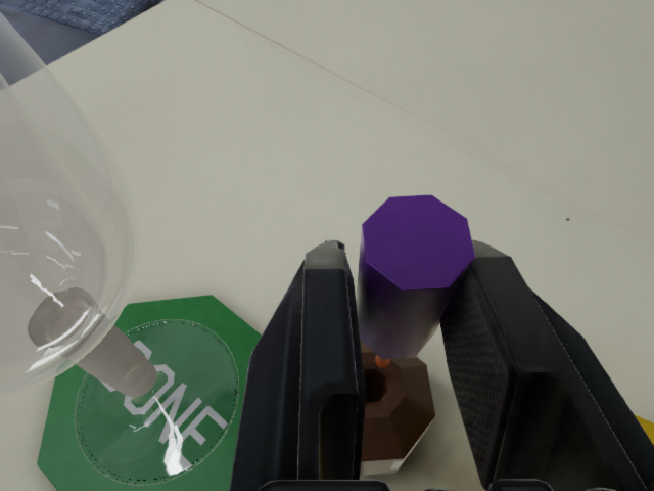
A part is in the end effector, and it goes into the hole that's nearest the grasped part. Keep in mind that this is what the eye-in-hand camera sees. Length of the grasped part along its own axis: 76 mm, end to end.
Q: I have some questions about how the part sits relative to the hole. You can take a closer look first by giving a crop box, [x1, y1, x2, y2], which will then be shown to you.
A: [330, 320, 460, 450]
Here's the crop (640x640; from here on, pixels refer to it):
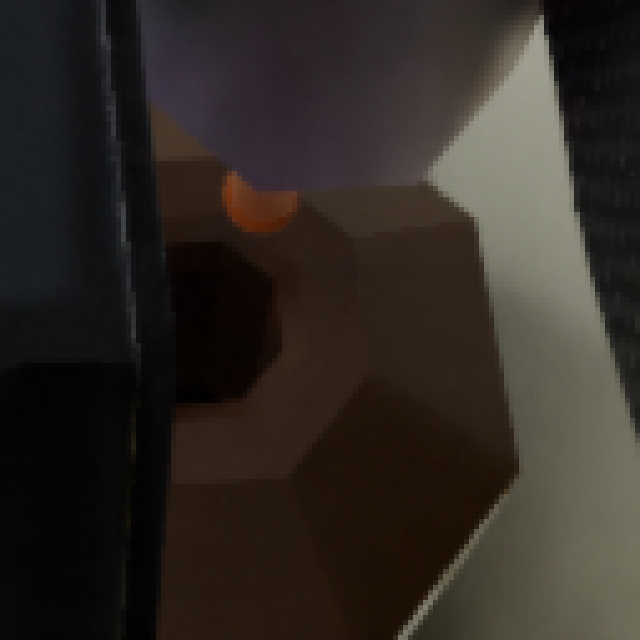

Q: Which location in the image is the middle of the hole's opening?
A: [200, 314]

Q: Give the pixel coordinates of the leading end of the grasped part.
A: [257, 205]

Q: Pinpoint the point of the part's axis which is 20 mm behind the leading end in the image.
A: [286, 107]

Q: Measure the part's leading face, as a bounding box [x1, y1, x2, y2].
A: [223, 171, 292, 239]

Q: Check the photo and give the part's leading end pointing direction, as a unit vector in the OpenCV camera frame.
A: [0.02, 0.48, 0.88]

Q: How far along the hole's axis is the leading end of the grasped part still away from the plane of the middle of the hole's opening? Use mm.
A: 17.6 mm

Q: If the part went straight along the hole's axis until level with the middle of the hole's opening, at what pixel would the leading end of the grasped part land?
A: [243, 290]

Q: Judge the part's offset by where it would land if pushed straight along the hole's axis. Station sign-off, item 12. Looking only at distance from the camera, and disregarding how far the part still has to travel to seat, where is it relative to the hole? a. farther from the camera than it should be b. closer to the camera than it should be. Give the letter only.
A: a

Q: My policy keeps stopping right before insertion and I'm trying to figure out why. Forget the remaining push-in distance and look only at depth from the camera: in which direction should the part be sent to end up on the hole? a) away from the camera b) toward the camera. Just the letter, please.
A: b

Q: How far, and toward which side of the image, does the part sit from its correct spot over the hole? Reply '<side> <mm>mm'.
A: right 2.6mm

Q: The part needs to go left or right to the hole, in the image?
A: Left

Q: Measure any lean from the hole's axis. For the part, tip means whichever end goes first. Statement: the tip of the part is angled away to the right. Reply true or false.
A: false

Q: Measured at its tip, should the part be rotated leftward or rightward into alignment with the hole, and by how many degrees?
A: Rightward, 2°

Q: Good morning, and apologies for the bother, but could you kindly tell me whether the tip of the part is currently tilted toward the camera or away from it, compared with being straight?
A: Away

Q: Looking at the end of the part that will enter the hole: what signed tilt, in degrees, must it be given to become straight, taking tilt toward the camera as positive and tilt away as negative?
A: 4°
